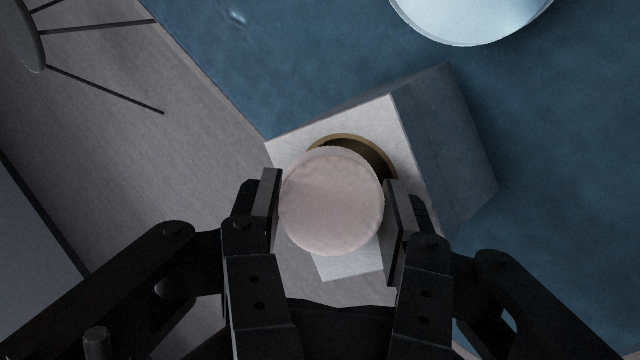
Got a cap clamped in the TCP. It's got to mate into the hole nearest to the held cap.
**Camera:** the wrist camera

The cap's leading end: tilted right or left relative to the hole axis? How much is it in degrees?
Left, 23°
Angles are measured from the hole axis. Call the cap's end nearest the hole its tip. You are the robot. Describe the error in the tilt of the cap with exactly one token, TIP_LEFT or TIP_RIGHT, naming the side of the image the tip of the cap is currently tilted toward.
TIP_LEFT
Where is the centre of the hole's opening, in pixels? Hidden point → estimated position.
(346, 186)
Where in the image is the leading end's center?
(329, 193)
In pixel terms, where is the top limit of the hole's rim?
(347, 138)
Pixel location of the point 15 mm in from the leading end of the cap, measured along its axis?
(331, 206)
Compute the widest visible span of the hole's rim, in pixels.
99 px
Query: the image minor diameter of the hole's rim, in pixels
88 px
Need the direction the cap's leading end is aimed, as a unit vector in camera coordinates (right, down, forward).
[-0.01, -0.27, 0.96]
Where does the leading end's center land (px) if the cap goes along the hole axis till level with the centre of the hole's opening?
(338, 186)
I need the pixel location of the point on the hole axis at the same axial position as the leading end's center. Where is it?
(338, 193)
